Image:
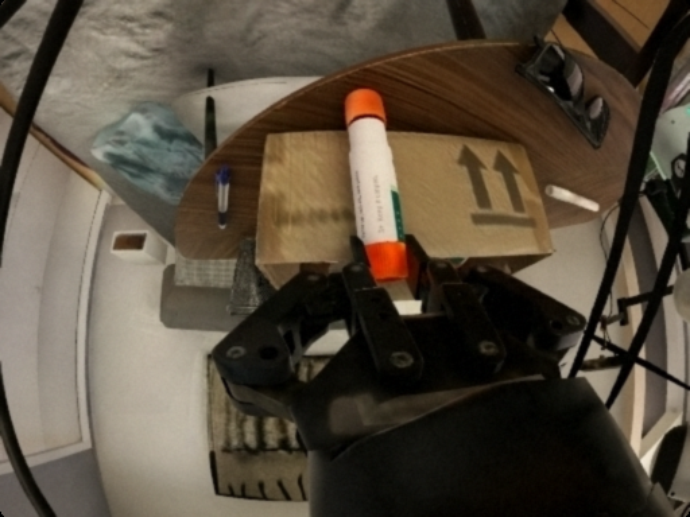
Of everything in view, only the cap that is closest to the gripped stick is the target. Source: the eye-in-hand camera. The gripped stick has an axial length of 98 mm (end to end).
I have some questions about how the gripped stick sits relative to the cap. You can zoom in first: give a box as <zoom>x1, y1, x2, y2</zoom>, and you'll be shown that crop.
<zoom>320, 80, 500, 260</zoom>
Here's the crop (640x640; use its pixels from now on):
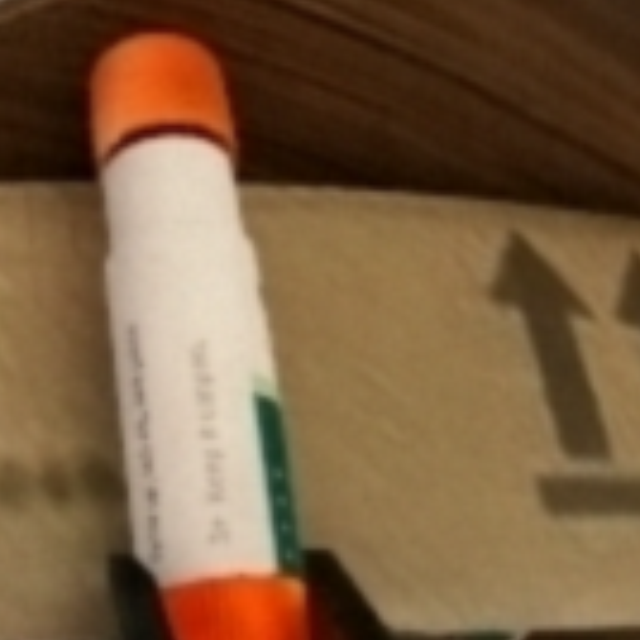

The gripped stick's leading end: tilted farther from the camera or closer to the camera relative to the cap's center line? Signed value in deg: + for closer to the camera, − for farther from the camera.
6.1

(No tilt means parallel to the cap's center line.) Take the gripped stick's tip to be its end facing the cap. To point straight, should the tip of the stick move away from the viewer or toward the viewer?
away

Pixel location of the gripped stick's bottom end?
(167, 174)

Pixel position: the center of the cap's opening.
(167, 167)

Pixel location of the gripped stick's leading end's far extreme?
(171, 208)

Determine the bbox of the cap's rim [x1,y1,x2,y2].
[103, 124, 232, 207]

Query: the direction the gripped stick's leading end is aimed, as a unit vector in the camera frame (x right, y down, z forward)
[-0.09, -0.98, 0.18]

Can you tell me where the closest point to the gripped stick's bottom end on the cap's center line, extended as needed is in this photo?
(168, 174)

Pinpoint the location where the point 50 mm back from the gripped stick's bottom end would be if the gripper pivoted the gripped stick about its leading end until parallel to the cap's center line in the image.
(195, 407)

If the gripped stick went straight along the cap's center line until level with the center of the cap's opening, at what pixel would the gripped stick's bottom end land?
(166, 167)
